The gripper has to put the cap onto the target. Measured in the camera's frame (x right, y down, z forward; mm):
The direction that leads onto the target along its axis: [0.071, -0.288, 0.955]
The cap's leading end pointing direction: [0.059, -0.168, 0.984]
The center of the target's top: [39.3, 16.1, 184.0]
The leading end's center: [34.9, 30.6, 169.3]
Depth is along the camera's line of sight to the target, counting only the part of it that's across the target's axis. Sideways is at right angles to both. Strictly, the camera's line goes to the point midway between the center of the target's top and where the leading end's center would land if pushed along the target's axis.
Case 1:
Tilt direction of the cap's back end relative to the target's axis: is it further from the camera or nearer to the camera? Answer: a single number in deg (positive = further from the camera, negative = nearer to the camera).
-6.4
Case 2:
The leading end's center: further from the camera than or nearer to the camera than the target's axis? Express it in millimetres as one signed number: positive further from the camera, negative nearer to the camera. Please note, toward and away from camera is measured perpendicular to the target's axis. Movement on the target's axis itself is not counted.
8.0
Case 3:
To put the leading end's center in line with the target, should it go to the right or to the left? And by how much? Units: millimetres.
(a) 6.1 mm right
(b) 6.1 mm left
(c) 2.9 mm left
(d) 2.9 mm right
a
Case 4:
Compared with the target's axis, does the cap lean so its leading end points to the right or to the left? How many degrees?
Left, 2.9°
